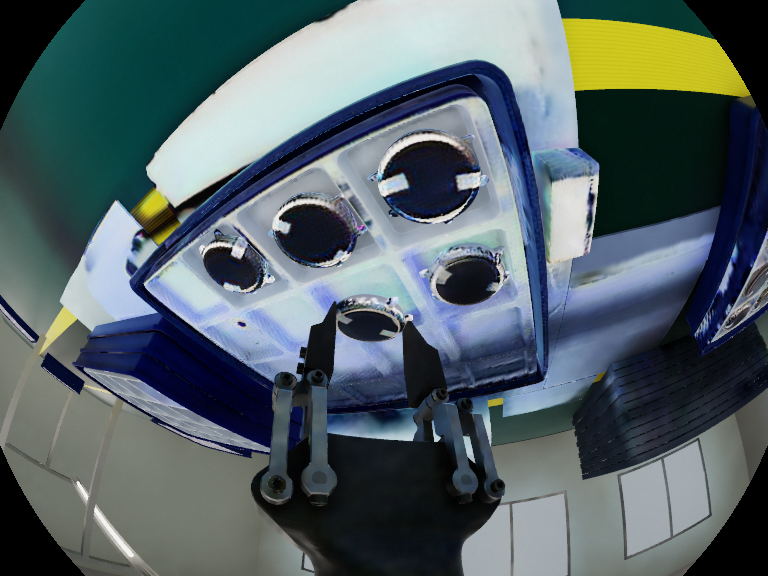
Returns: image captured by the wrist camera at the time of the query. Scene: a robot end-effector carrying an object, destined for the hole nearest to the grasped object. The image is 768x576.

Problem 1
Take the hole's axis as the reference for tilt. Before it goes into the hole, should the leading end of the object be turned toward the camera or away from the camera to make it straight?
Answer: away

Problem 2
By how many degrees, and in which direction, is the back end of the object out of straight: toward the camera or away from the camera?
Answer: 5°, away from the camera
